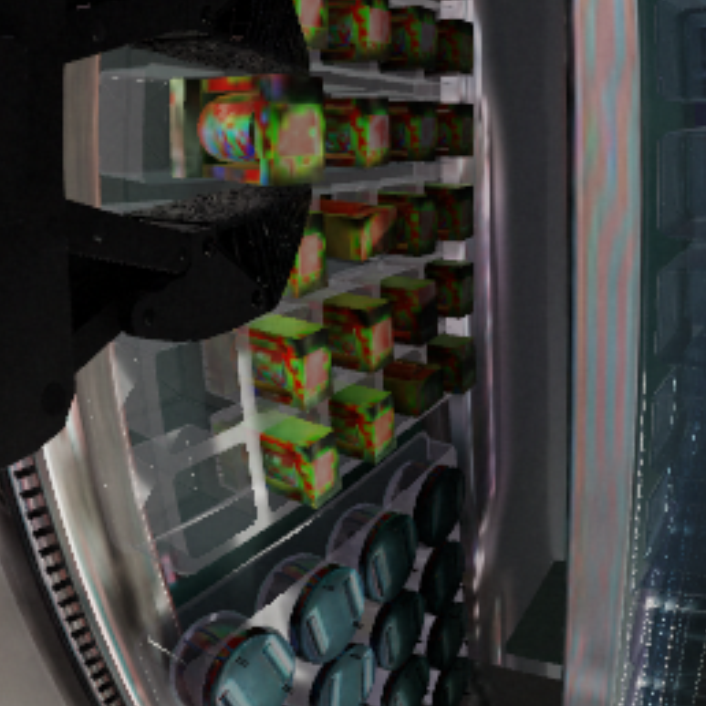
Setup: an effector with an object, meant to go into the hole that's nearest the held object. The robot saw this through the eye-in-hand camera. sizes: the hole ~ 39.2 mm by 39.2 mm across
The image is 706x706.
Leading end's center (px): [206, 127]
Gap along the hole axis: 4.6 mm
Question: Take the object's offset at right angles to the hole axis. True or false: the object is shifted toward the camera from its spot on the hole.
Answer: False
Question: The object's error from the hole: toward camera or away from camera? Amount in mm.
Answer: Away from camera, 4.8 mm.
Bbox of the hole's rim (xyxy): [143, 62, 229, 186]
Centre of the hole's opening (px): [188, 126]
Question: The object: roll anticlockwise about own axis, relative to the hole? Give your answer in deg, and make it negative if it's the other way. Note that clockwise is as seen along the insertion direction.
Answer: 2
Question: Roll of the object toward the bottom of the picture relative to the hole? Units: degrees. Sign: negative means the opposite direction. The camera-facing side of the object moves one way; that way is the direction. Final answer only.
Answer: 2
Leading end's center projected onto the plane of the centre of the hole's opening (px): [198, 127]
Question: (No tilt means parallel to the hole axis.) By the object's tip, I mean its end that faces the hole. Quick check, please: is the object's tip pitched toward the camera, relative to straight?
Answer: No
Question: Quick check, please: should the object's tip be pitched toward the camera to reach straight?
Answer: Yes
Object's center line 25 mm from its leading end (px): [246, 128]
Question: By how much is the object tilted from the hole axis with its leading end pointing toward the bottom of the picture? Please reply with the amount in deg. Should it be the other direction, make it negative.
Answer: 0
